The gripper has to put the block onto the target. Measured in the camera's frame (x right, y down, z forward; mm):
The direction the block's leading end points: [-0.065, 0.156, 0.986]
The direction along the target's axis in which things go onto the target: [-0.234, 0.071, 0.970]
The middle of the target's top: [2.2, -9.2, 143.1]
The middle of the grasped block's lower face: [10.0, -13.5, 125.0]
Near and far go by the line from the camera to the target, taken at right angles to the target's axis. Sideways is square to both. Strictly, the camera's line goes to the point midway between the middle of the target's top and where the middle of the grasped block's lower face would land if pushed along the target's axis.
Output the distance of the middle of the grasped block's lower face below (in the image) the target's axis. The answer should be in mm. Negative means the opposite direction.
-0.9

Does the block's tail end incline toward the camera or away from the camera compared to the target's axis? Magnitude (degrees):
Toward, 6°

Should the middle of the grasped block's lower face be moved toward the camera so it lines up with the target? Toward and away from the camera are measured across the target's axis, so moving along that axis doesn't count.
Yes

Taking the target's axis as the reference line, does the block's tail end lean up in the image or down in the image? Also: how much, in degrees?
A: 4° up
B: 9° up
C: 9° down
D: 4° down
B
